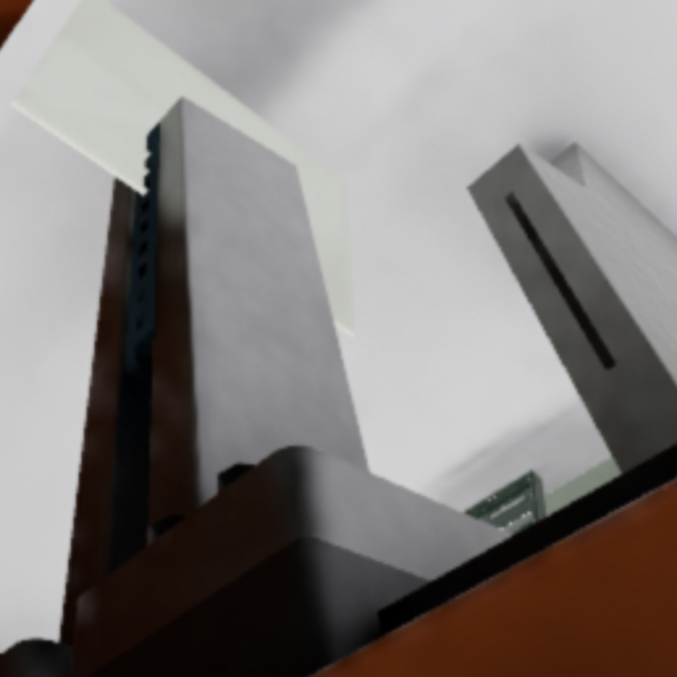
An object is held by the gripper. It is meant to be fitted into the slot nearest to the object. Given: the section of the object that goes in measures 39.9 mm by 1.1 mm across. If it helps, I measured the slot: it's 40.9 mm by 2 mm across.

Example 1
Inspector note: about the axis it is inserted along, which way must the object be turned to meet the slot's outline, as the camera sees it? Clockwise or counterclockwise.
counterclockwise

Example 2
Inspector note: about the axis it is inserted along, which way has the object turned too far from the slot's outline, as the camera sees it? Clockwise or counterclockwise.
clockwise

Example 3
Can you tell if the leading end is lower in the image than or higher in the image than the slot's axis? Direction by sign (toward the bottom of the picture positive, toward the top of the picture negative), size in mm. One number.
+14.1

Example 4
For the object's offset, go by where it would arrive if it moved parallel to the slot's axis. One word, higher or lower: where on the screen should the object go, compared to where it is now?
higher

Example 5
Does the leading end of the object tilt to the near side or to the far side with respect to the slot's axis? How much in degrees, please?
near side, 13.3°

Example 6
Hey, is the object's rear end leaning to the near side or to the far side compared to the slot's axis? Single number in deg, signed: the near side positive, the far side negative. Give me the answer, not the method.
-13.3

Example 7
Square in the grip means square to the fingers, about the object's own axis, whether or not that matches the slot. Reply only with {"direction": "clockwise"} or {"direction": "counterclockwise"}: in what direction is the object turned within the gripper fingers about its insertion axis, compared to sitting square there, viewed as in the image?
{"direction": "clockwise"}

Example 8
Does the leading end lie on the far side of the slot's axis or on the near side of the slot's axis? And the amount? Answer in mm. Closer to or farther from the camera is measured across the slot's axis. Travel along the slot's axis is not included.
far side, 12.5 mm

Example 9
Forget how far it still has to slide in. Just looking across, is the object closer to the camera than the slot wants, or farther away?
farther away
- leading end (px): (351, 252)
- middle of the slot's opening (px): (554, 271)
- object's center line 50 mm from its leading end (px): (119, 84)
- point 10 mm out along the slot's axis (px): (520, 252)

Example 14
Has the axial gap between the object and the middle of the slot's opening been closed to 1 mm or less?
no
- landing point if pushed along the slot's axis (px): (470, 312)
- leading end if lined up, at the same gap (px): (434, 202)
